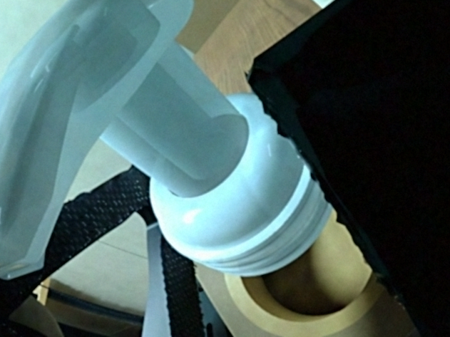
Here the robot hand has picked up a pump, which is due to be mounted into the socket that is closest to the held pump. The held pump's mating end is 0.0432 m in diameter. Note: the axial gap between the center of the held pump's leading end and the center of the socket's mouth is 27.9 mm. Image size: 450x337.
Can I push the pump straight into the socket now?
No. Tilt the pump's rear end 5 deg toward the bottom of the picture and 12 deg toward the viewer, pivoting on its leading end. Shift the pump 9.5 mm toward the bottom of the picture and 9.9 mm toward the viewer. Then guide it straight in.
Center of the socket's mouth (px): (302, 254)
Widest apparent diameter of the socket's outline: 140 px
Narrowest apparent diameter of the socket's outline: 130 px
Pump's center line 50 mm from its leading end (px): (105, 58)
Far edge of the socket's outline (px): (247, 225)
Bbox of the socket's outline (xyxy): [237, 188, 374, 321]
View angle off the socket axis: 16 deg
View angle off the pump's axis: 41 deg
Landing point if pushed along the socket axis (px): (290, 216)
